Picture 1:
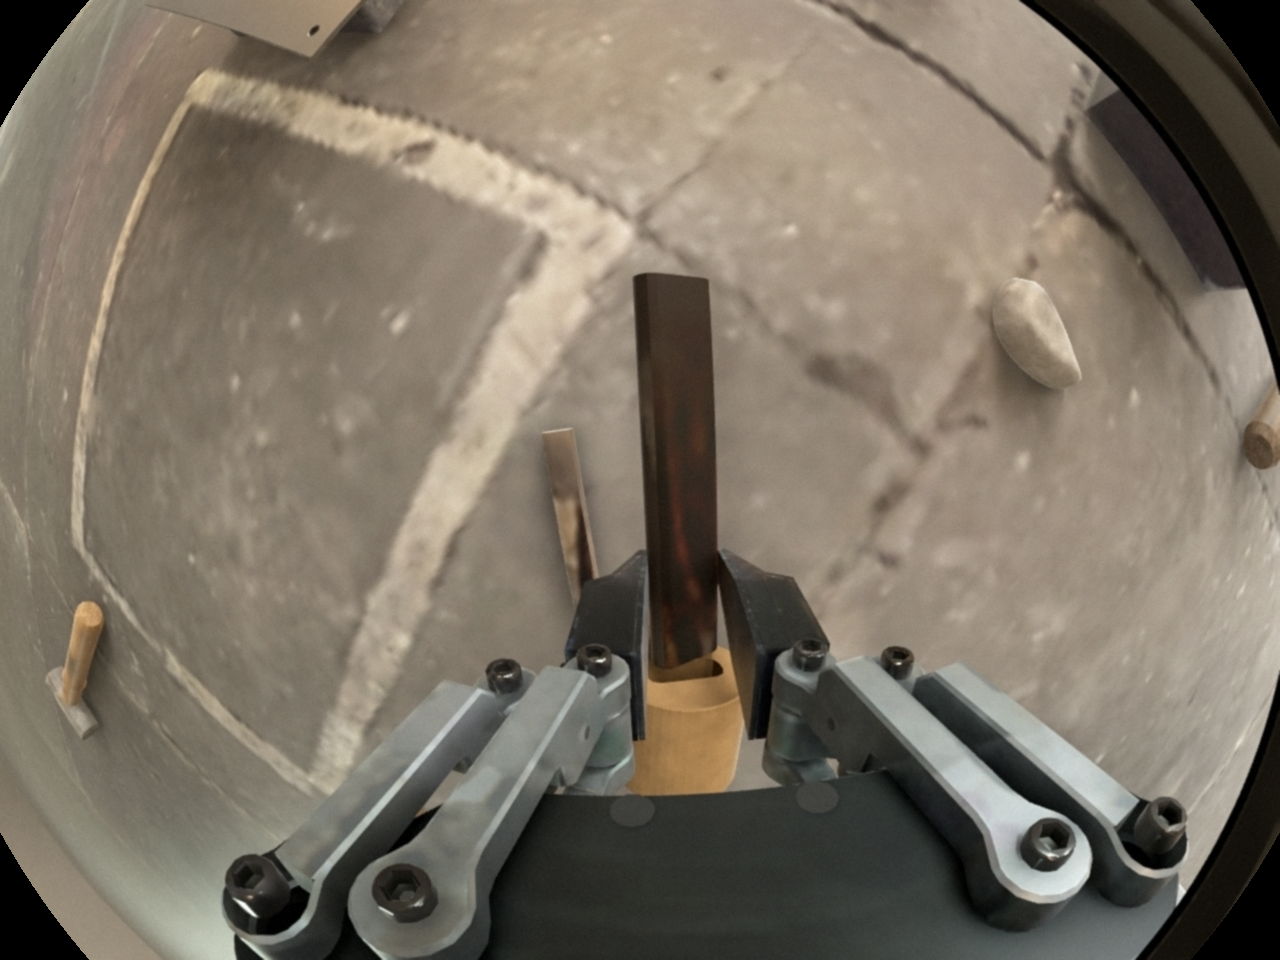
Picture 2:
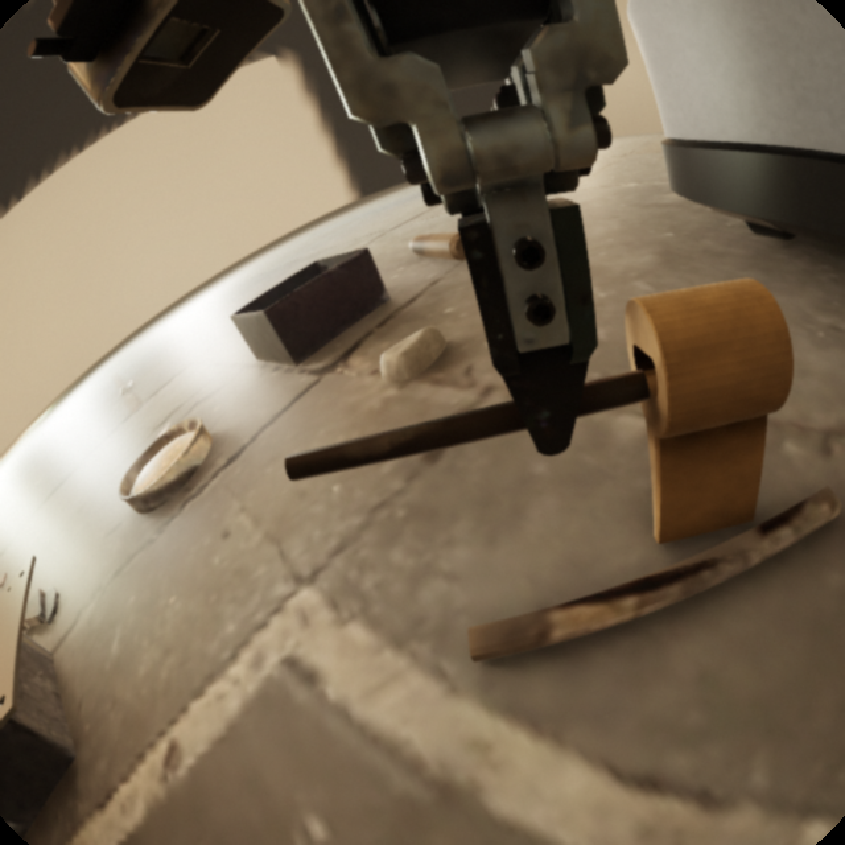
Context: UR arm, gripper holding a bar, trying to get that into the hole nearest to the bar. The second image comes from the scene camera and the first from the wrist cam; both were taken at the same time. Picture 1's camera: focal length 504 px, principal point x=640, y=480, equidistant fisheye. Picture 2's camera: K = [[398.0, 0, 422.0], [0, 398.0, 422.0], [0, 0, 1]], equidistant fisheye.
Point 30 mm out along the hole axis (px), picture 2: x=535, y=391
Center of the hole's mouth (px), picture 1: x=684, y=670
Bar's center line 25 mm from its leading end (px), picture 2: x=549, y=406
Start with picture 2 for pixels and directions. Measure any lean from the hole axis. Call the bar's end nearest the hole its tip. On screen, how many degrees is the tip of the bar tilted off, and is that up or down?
2°, up
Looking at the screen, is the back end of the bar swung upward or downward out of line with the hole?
downward
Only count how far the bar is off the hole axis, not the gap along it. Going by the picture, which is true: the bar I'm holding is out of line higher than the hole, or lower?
lower
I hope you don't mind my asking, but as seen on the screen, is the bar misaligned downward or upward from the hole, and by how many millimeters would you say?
Downward, 4 mm
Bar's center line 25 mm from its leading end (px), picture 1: x=683, y=573
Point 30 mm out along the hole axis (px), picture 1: x=692, y=570
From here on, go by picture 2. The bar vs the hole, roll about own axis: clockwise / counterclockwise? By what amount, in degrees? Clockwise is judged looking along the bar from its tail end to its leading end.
Counterclockwise, 19°
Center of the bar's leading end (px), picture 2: x=637, y=385
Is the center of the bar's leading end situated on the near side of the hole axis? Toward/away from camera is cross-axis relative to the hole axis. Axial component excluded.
No
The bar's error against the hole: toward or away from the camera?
Away
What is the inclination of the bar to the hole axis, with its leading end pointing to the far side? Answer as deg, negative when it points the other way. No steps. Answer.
5
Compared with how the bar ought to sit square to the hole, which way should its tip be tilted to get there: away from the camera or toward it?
Toward it
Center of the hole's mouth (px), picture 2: x=644, y=368
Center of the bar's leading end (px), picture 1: x=685, y=654
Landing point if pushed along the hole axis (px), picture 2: x=645, y=383
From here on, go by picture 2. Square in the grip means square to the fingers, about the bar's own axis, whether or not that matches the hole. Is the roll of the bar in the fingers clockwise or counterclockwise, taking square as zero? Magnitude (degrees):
Counterclockwise, 34°
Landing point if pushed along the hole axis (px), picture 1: x=684, y=661
